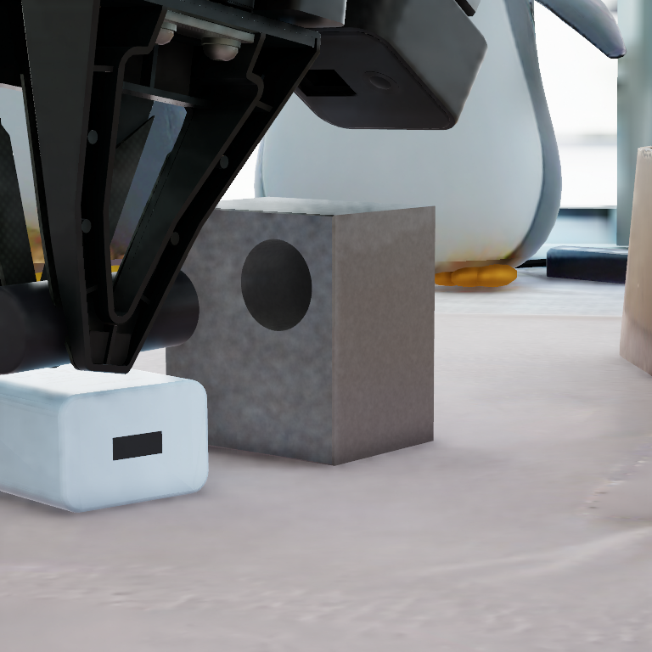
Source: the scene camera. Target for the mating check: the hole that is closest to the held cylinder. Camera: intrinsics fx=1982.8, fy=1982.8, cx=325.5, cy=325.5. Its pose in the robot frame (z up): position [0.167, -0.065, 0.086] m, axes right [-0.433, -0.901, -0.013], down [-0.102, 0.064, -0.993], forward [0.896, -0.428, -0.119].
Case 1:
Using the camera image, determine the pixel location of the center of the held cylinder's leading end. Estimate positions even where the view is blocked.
(171, 305)
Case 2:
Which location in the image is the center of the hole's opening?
(275, 285)
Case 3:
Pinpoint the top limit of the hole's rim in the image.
(269, 239)
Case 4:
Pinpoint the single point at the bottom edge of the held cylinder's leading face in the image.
(177, 345)
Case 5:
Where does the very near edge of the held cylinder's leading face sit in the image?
(200, 301)
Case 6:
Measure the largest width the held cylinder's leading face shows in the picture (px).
81 px
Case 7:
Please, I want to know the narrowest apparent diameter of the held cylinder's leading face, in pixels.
58 px
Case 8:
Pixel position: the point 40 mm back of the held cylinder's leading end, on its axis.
(36, 325)
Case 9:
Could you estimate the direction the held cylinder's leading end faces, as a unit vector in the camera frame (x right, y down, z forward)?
[0.63, -0.11, 0.77]
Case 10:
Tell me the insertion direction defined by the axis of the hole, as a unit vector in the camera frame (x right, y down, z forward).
[0.62, -0.10, 0.78]
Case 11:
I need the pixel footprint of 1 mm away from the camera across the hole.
3.3
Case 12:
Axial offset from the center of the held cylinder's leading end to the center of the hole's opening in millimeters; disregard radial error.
35 mm
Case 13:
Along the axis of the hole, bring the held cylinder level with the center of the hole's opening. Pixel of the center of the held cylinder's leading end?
(273, 291)
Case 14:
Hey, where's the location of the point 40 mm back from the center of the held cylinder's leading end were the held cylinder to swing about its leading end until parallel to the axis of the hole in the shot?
(37, 324)
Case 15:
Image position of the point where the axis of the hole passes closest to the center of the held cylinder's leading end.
(174, 298)
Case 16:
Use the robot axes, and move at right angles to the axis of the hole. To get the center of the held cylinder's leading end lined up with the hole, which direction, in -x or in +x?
-x
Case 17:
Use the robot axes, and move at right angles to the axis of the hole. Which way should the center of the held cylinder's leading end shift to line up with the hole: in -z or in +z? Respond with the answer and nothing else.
+z
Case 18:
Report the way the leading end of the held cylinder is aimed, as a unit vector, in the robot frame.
[0.43, -0.90, 0.01]
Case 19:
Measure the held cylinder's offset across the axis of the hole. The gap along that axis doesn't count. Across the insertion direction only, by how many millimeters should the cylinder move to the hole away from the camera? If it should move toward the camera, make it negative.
-1 mm
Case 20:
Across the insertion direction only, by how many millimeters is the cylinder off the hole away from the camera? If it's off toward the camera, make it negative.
+1 mm
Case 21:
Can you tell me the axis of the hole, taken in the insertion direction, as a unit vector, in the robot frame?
[0.44, -0.90, 0.00]
